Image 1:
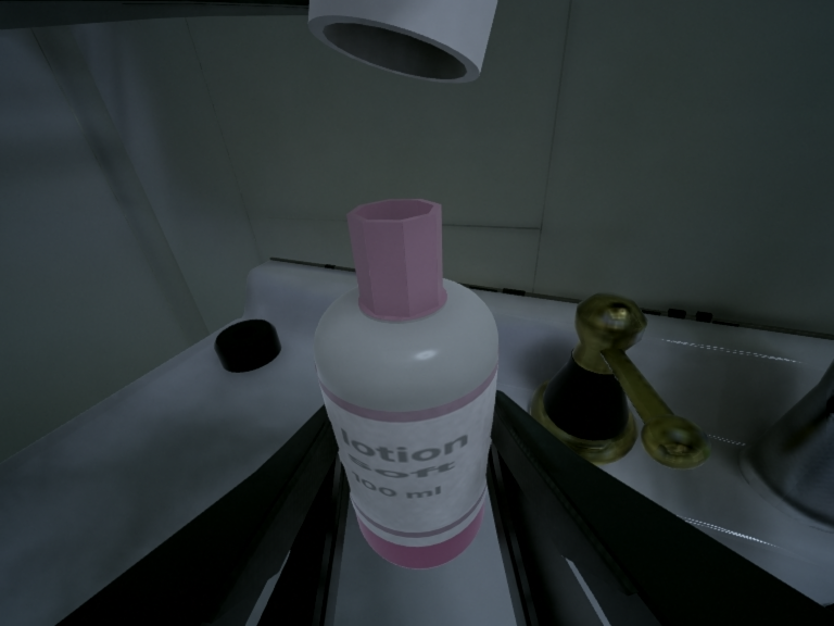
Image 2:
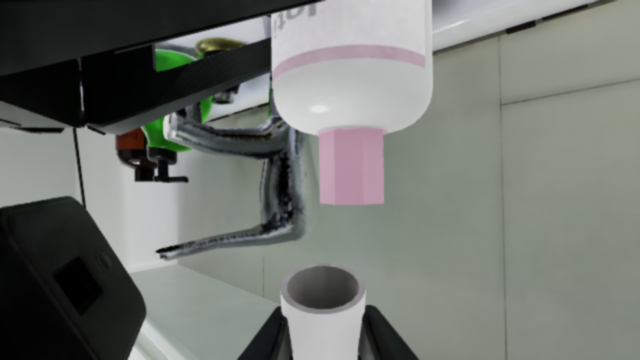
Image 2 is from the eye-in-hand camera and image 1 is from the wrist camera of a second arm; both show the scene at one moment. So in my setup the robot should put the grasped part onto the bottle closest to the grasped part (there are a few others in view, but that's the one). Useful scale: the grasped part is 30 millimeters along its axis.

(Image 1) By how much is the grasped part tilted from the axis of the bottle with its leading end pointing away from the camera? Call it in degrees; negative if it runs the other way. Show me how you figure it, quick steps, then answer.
If it were straight, the grasped part would be seen about 97° from end-on
It's seen about 102° from end-on
Its rear end leans 102 - 97 = 5° away from the camera, so its leading end points toward the camera
Final answer: -5
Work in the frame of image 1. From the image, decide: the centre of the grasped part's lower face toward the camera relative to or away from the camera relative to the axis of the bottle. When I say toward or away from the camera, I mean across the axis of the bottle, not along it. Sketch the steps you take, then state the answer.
Image 1: leading end at (397, 55), bottle at (394, 209)
Image 2: leading end at (322, 285), bottle at (352, 202)
Let g be the gap along the axis, d the offset away from image 1's camera, and s the offset to the right in image 1
s ≈ 2.6 mm
In image 1 it looks 20.3 mm out along the axis: 0.97 g + 0.23 d = 20.3
In image 2 it looks -8.7 mm across the axis (right is positive): 0.91 d - 0.41 s = -8.7
Solving: g = 22.9 mm, d = -8.4 mm
Final answer: Toward
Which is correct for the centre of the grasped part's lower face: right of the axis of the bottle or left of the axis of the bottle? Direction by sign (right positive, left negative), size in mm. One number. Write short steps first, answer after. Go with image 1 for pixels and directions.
Leading end at (397, 55), bottle at (394, 209)
Gap along the axis ≈ 22.9 mm
Pushed straight on, it lands at (408, 219)
Its miss has a component of 13.9 px right
Scale that way ≈ 5.43 px/mm
Offset = 13.9 / 5.43 = 2.6 mm
Final answer: 2.6
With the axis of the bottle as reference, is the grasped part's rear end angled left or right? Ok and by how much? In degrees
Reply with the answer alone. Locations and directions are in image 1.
16 degrees right
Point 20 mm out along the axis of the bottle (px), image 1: (382, 85)
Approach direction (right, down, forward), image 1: [0.06, 0.86, 0.51]
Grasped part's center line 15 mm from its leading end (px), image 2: (323, 329)
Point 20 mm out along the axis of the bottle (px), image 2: (354, 274)
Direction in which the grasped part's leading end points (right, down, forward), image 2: [-0.01, -0.96, -0.28]
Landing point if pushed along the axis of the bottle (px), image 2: (321, 203)
